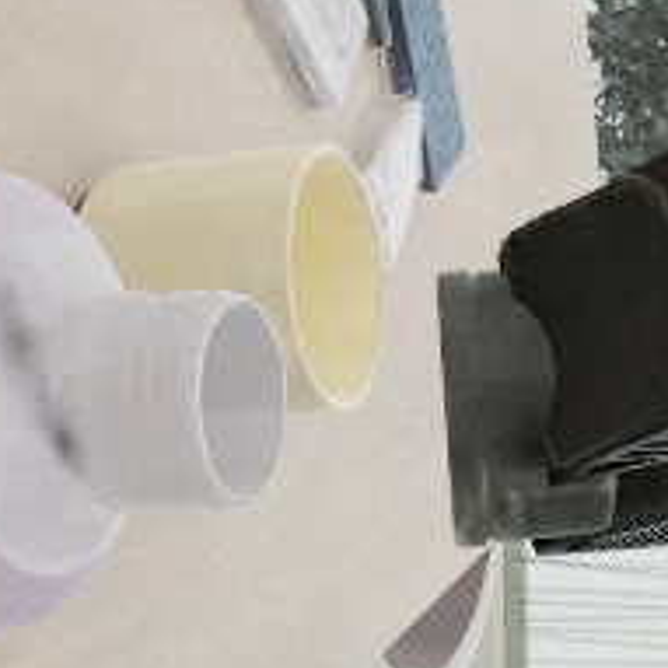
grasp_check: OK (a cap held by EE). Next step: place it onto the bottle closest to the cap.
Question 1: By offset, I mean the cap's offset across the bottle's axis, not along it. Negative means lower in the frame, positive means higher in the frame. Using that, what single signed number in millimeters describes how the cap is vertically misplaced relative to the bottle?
-1.4 mm
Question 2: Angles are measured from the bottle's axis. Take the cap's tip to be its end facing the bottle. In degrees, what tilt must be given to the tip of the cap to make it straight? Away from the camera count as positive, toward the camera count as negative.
+15°
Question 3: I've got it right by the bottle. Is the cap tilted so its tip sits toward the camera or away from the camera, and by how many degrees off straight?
Tip toward the camera, 15°
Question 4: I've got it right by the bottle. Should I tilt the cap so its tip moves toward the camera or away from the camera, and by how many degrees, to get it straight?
Tip away from the camera, 15°
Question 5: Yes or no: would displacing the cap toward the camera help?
Yes
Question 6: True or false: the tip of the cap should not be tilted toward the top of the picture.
False
